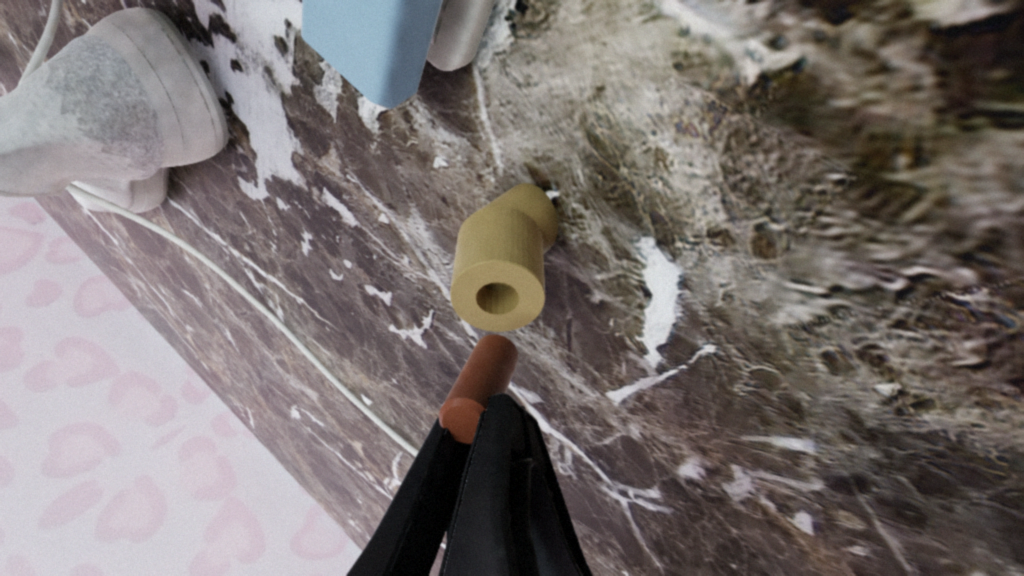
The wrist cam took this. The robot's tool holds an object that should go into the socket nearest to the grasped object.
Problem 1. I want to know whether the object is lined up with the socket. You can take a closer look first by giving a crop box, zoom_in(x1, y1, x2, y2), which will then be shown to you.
zoom_in(390, 220, 680, 510)
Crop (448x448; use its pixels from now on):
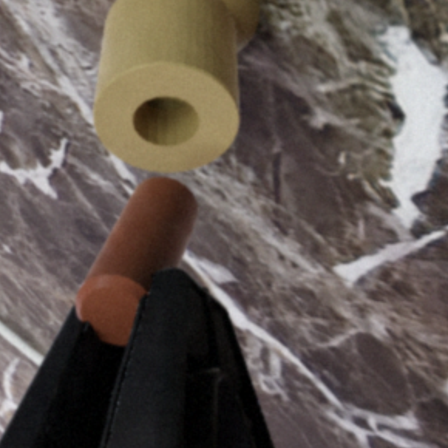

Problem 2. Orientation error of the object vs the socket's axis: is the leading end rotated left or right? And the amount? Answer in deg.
12° right

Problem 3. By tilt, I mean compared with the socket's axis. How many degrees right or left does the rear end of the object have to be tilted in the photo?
12° right.

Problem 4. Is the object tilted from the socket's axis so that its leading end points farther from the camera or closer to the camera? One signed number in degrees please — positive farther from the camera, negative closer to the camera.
18

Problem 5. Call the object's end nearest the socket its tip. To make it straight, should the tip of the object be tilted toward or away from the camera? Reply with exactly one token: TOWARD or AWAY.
TOWARD

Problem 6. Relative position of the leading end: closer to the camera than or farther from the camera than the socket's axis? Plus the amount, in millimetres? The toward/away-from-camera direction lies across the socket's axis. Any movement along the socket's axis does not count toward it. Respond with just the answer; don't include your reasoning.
1 mm closer

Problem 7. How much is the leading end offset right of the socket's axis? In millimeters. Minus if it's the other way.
1

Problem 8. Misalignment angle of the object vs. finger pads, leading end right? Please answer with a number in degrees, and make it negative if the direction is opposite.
-2

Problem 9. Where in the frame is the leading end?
(165, 204)

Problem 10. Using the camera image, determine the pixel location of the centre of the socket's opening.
(166, 121)

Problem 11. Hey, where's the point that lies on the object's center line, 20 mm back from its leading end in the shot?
(136, 268)

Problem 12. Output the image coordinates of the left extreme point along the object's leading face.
(131, 199)

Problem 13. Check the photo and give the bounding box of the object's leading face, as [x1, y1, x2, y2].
[132, 173, 199, 234]

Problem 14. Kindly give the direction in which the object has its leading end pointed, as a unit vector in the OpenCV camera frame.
[0.20, -0.38, 0.90]

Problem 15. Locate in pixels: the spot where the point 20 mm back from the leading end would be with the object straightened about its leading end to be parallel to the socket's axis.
(161, 301)

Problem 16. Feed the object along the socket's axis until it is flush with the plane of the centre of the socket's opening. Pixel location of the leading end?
(169, 119)
